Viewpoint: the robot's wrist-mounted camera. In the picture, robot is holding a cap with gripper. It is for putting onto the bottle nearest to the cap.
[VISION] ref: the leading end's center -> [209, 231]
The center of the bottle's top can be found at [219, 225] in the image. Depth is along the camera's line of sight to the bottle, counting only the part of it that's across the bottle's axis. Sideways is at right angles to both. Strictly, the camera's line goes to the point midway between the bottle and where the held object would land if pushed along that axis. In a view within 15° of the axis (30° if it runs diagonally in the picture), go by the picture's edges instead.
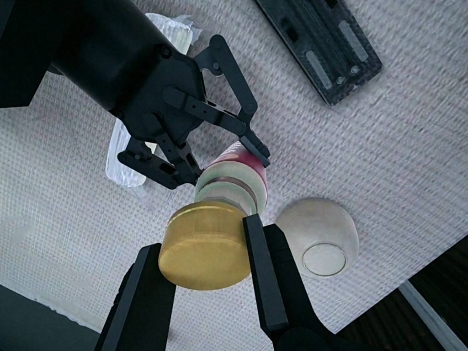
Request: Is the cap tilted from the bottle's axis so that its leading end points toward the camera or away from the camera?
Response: Toward
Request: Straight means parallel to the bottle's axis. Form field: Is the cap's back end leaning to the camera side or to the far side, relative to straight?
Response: The back end leans 10° to the far side.
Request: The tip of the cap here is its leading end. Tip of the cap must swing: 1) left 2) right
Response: 2
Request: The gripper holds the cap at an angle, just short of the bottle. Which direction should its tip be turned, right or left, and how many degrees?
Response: Right, 16 degrees
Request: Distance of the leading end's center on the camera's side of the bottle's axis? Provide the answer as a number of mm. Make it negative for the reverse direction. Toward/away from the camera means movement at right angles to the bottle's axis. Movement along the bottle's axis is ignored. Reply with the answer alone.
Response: 0.7
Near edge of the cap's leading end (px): [223, 202]
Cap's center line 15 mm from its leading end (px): [208, 260]
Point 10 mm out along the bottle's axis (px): [214, 237]
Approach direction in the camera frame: [0.14, -0.31, 0.94]
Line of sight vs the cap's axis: 51 deg
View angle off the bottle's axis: 36 deg
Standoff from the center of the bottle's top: 8.2 mm
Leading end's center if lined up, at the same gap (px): [215, 235]
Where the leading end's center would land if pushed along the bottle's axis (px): [213, 222]
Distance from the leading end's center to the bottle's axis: 3.4 mm
